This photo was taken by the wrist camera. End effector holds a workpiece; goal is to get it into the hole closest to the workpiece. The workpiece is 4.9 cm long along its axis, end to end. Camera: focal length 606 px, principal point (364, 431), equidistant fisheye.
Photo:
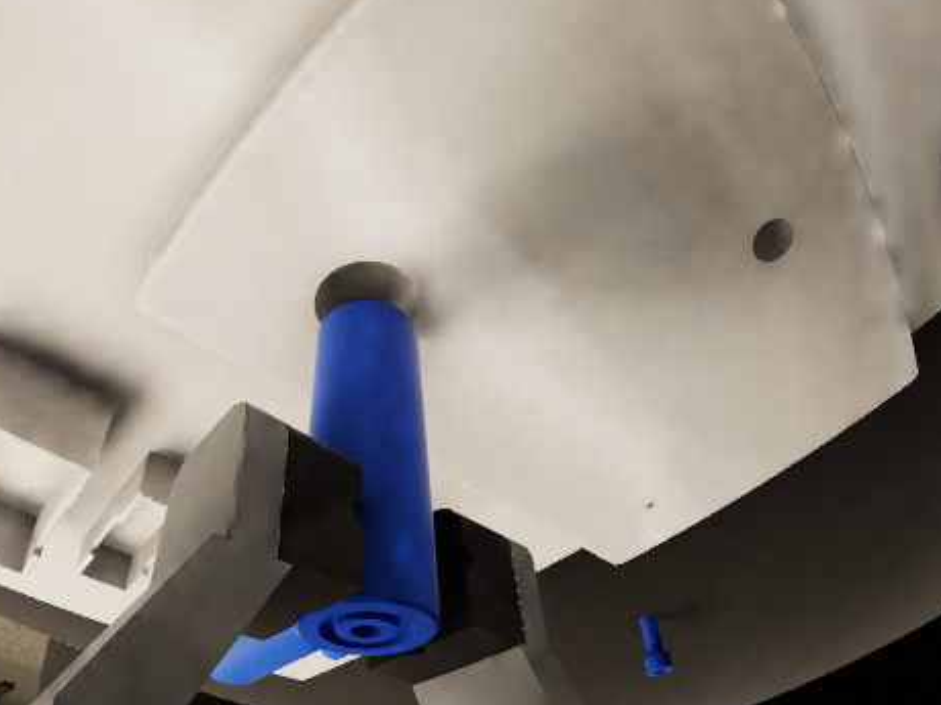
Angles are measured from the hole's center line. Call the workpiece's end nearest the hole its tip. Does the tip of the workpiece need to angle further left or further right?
Further left

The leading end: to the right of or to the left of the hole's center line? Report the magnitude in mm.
0.2 mm left

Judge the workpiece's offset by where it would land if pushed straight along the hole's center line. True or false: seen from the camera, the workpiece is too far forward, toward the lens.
False

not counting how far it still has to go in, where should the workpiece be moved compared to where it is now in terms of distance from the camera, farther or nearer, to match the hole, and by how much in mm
nearer, 3.5 mm

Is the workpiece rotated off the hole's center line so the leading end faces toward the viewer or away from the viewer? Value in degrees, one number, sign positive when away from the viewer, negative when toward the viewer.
0

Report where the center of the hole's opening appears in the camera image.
(366, 305)

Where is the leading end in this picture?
(367, 338)

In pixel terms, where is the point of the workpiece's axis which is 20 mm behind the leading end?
(367, 431)

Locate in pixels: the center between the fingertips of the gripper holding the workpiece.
(364, 497)

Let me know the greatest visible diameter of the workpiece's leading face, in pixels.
100

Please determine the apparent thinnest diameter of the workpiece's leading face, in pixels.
77

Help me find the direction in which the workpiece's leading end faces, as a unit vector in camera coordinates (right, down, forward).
[0.01, -0.74, 0.67]

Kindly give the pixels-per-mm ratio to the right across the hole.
6.2

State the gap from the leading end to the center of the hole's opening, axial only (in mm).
4.3

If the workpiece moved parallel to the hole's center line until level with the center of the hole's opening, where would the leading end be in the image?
(366, 322)
